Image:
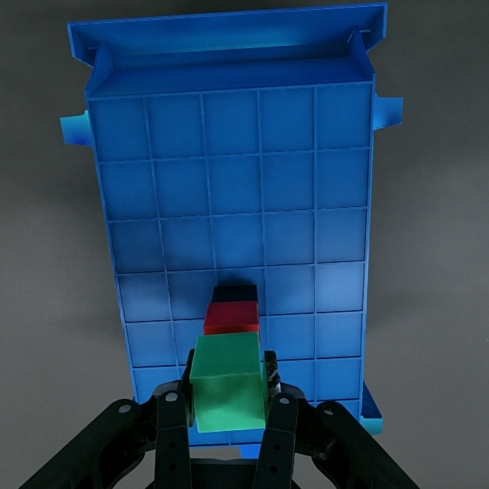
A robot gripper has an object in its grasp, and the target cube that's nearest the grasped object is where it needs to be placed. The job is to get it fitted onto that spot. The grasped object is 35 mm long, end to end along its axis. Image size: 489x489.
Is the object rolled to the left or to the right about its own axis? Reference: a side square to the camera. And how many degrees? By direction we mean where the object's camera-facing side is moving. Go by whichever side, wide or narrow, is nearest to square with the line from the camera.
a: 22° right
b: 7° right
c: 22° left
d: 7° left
d

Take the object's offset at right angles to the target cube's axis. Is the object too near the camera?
Yes

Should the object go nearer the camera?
No
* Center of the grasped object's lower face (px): [230, 358]
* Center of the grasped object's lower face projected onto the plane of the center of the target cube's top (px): [231, 344]
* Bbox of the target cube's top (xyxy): [202, 324, 260, 375]

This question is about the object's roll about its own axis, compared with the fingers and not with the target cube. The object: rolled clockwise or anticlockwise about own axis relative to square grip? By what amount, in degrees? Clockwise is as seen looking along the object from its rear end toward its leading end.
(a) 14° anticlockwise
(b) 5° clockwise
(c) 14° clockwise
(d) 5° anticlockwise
d
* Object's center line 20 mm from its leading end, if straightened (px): [229, 380]
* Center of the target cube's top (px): [232, 350]

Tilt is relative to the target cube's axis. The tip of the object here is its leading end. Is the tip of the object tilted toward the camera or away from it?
toward

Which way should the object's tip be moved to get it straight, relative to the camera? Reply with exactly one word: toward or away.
away
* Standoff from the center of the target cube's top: 15.3 mm
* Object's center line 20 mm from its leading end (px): [229, 382]
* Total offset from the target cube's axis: 4.4 mm
